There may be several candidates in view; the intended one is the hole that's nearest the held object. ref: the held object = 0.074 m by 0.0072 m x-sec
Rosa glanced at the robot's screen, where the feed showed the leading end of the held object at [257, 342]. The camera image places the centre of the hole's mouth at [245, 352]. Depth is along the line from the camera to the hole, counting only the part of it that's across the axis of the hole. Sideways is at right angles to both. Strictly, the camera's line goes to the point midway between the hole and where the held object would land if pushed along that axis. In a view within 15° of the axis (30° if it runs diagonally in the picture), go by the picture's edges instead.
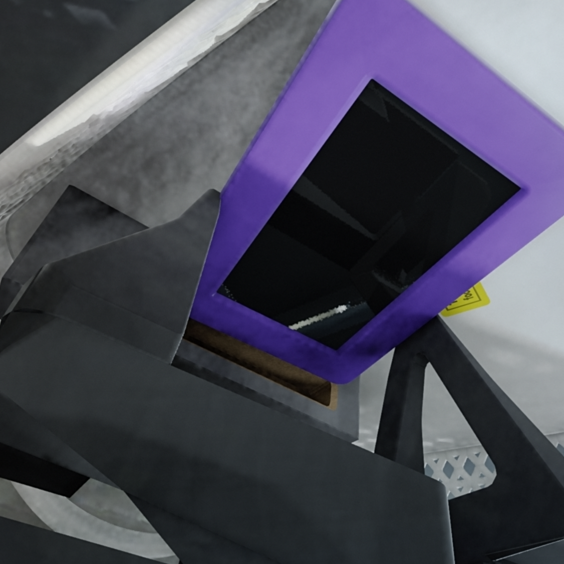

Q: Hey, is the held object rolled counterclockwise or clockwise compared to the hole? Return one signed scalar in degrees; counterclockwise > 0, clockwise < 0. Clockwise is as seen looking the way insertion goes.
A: -1

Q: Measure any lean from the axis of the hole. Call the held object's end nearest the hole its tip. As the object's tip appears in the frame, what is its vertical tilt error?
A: Tip tilted down

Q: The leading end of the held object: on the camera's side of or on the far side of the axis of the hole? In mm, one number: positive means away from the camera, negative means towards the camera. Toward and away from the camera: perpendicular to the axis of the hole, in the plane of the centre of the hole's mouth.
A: 1

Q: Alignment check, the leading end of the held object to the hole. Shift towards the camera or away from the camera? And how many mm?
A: Towards, 1 mm

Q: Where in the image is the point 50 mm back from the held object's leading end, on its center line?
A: [343, 249]

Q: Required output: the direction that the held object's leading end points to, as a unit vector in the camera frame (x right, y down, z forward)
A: [-0.53, 0.57, 0.63]

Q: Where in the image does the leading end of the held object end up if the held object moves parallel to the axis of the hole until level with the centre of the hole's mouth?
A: [245, 352]

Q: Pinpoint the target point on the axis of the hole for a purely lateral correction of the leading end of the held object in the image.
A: [256, 342]
